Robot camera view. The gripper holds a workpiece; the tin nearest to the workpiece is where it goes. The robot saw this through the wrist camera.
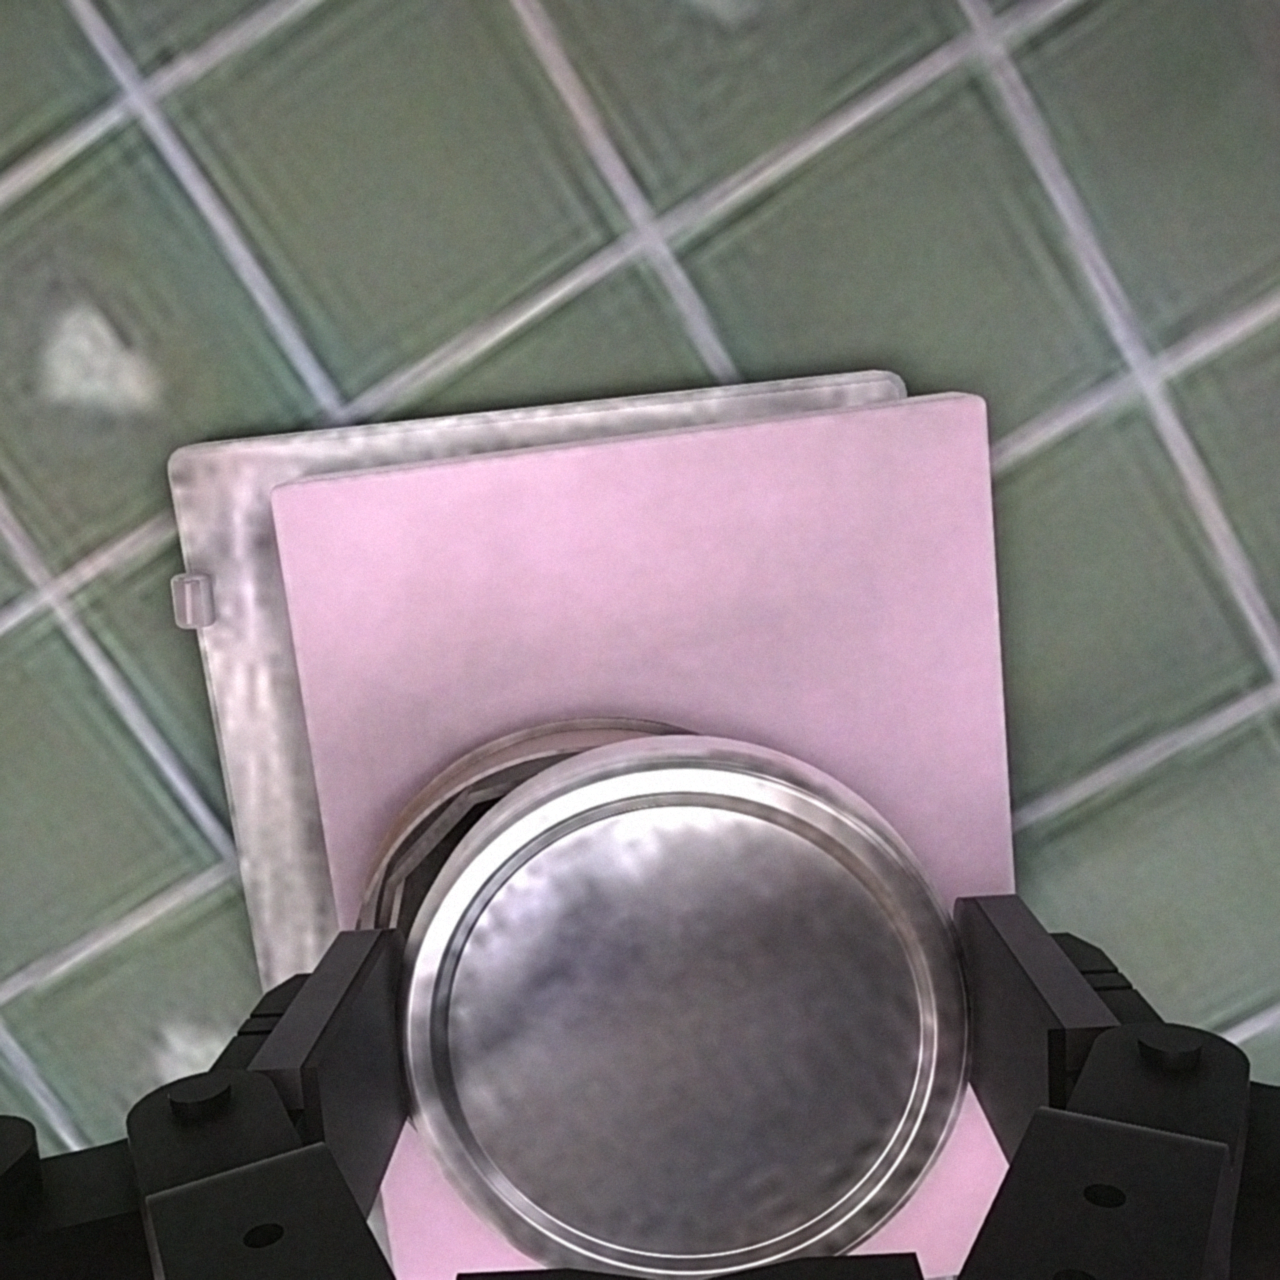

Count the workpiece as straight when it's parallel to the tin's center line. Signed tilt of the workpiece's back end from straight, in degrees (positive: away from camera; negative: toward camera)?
-6°

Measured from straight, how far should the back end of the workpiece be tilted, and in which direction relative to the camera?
6°, away from the camera

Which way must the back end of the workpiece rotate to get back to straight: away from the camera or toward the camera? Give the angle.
Away from the camera, 6°

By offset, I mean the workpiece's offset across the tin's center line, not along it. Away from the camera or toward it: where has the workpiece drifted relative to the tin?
Toward it

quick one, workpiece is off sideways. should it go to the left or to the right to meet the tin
to the left

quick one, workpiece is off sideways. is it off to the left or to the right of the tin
to the right

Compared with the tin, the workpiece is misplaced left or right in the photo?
Right
